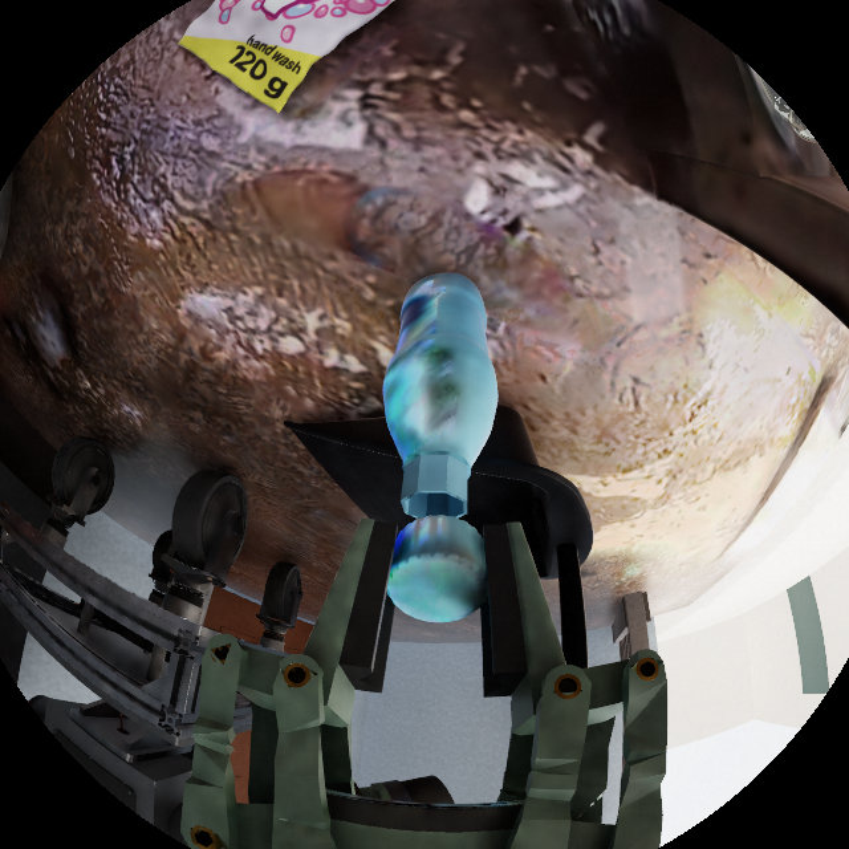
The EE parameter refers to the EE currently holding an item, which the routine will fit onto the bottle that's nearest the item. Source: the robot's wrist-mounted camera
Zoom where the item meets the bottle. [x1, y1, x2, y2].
[380, 450, 590, 660]
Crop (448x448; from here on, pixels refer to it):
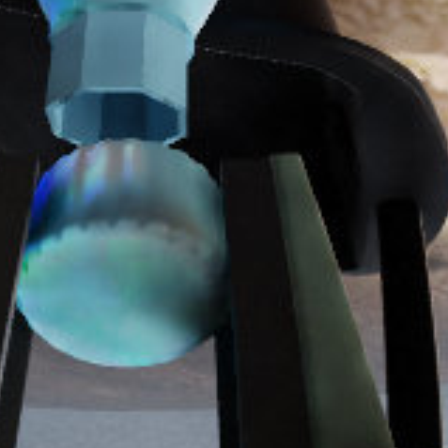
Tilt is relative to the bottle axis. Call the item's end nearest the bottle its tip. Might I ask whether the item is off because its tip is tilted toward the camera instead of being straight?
No
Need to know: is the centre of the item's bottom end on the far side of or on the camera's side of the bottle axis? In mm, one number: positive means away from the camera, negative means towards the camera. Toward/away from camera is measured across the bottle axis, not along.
-3.4
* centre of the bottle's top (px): [117, 122]
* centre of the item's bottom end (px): [127, 218]
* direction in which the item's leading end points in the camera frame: [0.07, -0.28, 0.96]
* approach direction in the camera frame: [0.07, -0.73, 0.68]
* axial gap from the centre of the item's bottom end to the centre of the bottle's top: 19.5 mm
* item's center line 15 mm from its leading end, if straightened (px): [122, 307]
